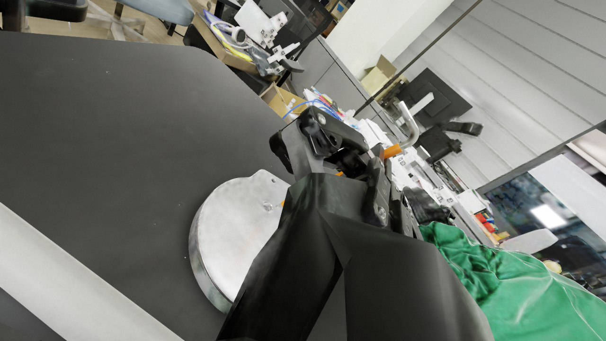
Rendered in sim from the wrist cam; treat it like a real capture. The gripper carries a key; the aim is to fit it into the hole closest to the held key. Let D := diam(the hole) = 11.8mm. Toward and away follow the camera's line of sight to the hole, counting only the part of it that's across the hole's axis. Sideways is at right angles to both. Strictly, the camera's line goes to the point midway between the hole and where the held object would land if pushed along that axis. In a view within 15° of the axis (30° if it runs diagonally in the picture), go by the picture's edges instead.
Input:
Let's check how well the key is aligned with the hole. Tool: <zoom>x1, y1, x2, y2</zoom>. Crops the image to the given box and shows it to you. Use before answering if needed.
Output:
<zoom>230, 150, 330, 250</zoom>
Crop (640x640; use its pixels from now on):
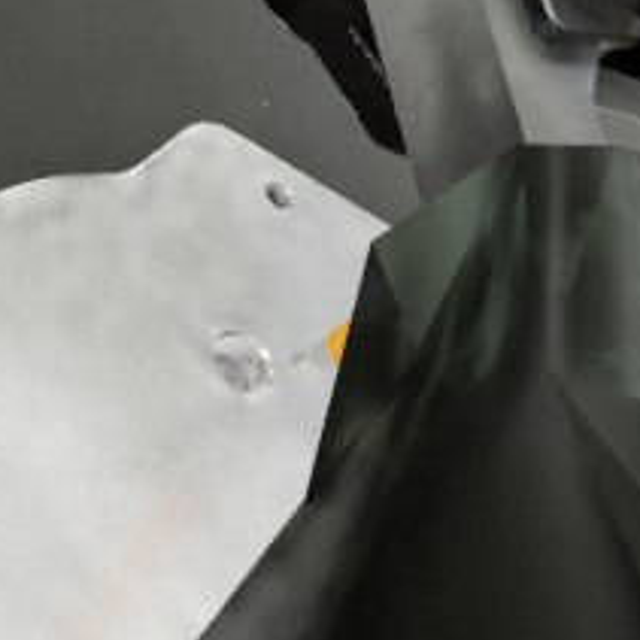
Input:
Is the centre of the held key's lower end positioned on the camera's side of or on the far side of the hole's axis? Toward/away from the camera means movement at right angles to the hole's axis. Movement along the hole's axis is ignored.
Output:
camera's side
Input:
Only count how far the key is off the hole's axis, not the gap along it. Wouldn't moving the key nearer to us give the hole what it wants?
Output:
No
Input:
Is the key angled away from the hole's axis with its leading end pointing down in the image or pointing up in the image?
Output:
up
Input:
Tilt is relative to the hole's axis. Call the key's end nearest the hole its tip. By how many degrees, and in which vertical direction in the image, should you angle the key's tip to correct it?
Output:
12° down
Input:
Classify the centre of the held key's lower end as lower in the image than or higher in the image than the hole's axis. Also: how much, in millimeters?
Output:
7.4 mm lower
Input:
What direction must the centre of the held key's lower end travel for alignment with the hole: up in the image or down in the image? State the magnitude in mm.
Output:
7.4 mm up
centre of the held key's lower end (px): [295, 370]
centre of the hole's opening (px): [243, 361]
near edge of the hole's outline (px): [226, 376]
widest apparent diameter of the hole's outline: 65 px
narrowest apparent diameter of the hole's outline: 45 px
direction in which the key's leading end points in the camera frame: [-0.75, 0.43, 0.50]
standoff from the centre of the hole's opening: 12.4 mm
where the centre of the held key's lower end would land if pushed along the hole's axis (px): [255, 406]
